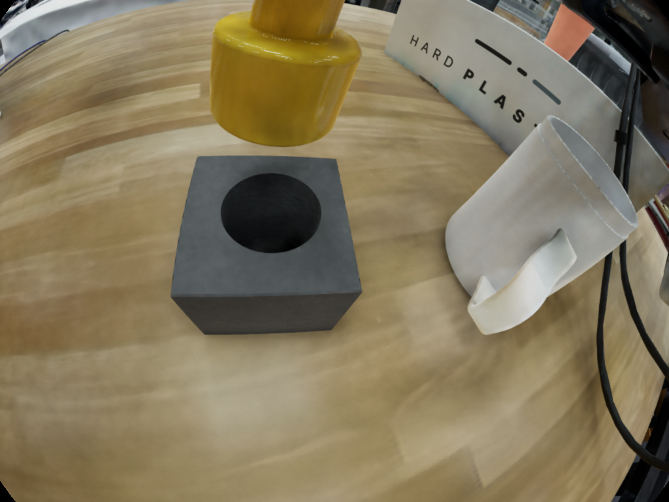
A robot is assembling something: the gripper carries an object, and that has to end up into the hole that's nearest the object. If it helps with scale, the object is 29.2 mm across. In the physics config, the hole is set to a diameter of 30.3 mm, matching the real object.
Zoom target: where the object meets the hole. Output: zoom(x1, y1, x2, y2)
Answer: zoom(100, 0, 450, 350)
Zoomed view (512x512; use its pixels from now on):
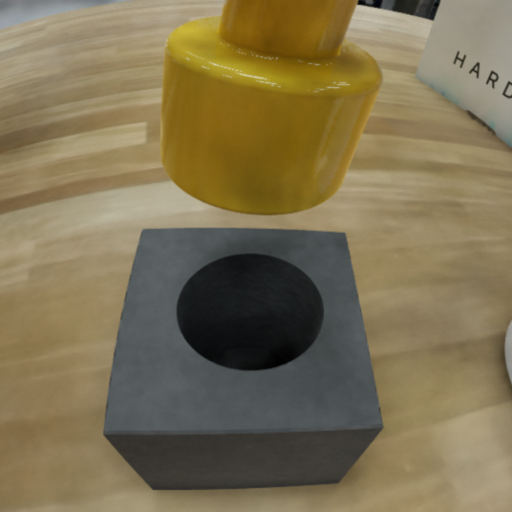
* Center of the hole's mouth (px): [250, 305]
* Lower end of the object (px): [253, 158]
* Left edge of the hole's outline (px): [177, 304]
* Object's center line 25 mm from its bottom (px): [289, 8]
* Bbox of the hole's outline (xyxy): [176, 253, 323, 370]
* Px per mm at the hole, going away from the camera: 3.9
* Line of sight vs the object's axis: 56°
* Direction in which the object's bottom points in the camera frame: [-0.30, 0.45, 0.84]
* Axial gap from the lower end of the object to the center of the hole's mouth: 30.8 mm
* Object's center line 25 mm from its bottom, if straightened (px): [272, 4]
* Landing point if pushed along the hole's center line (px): [245, 285]
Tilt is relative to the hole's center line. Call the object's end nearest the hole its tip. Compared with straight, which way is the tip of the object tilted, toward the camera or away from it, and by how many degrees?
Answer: Away from the camera, 3°
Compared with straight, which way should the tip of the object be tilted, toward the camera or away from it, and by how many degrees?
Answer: Toward the camera, 3°
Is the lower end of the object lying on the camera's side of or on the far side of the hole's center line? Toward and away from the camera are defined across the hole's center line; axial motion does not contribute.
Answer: Far side
